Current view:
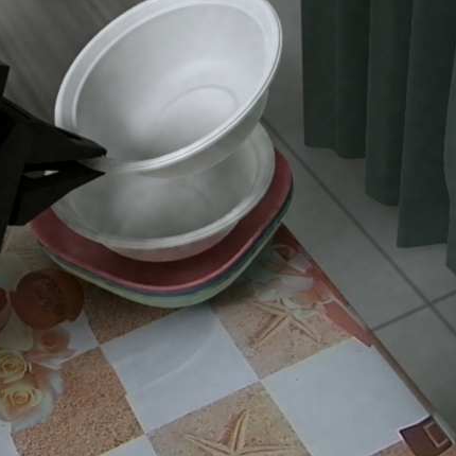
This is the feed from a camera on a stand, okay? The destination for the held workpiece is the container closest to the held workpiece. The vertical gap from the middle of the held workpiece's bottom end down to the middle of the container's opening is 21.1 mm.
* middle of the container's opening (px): (158, 161)
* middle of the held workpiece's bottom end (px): (193, 122)
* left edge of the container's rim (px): (51, 177)
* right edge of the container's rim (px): (265, 146)
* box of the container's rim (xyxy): [52, 95, 266, 238]
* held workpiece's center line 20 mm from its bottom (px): (179, 99)
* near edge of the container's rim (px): (168, 236)
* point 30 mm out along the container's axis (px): (152, 121)
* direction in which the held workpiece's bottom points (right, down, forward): [0.38, 0.55, 0.74]
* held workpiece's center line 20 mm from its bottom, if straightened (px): (189, 94)
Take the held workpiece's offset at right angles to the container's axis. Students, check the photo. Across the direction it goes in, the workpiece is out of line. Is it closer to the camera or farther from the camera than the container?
Farther
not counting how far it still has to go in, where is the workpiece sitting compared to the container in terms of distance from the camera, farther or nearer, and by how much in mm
farther, 5 mm
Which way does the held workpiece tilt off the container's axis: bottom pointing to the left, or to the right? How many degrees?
18° right
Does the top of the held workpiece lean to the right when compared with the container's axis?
no
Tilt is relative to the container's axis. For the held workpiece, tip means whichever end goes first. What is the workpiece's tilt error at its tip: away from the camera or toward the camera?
The tip is off by 5° away from the camera.
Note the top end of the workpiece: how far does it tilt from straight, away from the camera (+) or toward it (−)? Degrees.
-5°
